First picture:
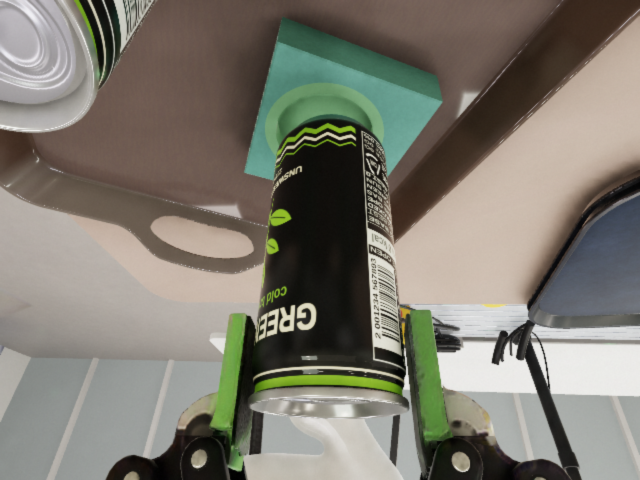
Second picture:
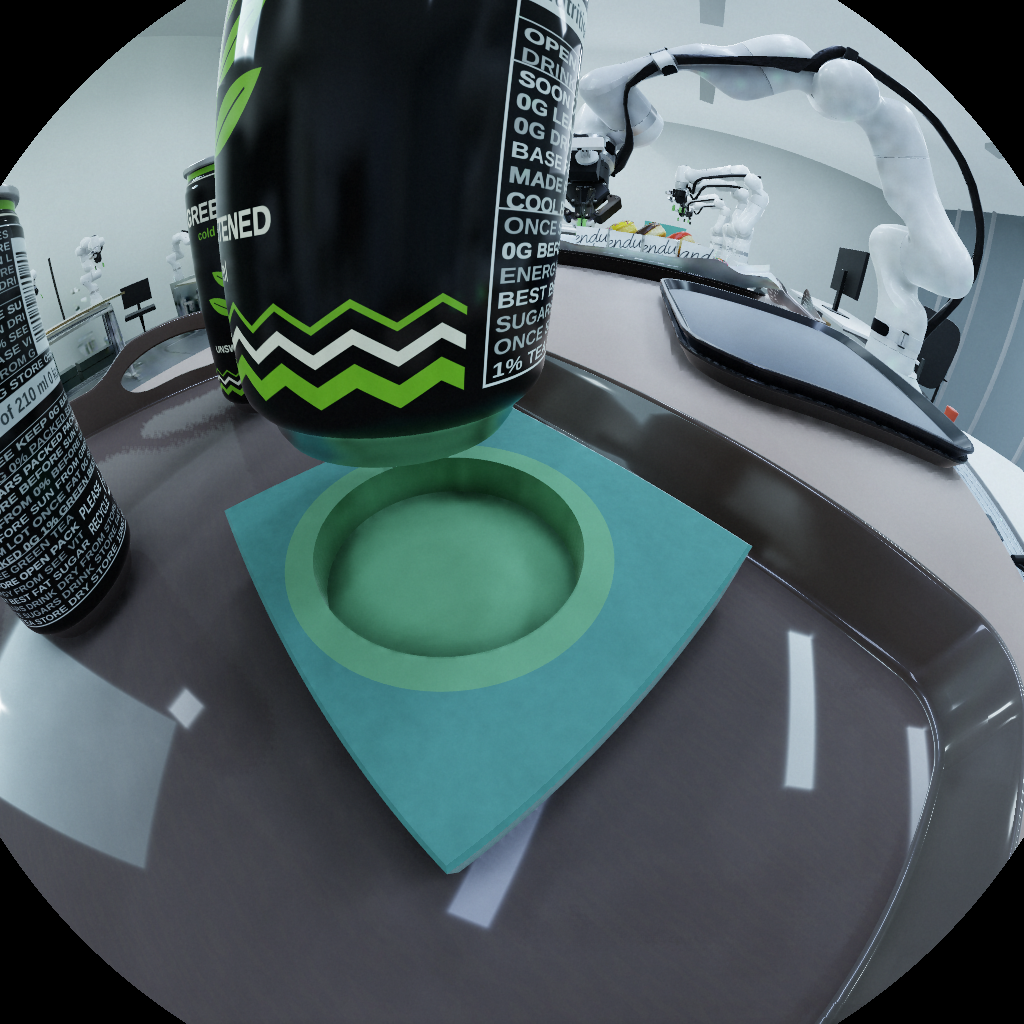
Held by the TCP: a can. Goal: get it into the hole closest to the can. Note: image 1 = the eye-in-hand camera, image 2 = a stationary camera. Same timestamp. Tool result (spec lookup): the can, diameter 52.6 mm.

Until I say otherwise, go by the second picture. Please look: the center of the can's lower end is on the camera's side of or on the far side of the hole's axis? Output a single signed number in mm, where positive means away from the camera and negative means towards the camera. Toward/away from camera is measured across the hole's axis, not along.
12

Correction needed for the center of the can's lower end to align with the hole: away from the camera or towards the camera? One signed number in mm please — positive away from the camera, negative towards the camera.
-12

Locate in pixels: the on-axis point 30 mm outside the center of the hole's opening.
(437, 396)

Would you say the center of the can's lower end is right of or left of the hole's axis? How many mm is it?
7 mm left

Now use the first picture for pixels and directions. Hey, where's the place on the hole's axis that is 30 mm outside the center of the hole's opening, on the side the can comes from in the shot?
(321, 175)

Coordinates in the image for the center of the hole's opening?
(324, 136)

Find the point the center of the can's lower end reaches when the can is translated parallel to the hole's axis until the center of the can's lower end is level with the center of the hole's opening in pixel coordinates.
(332, 117)

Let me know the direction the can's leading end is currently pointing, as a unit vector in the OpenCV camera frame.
[0.02, -0.85, 0.52]

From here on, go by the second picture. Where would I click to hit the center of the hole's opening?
(446, 534)

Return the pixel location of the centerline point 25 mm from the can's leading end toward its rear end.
(390, 267)

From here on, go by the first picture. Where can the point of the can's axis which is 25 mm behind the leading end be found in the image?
(330, 187)

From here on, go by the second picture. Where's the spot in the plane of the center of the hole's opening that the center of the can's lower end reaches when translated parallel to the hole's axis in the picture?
(407, 501)

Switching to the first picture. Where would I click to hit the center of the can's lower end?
(330, 148)

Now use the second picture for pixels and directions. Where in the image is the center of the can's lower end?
(394, 402)

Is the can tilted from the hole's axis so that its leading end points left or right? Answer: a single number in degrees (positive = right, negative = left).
-2

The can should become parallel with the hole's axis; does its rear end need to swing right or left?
left

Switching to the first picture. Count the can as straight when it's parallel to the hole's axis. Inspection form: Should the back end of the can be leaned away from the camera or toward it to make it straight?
The back end should be leaned 2° toward the camera.

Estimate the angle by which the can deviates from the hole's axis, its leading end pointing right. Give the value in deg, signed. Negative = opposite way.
-1

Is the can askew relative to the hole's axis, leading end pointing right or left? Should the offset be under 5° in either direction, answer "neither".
neither
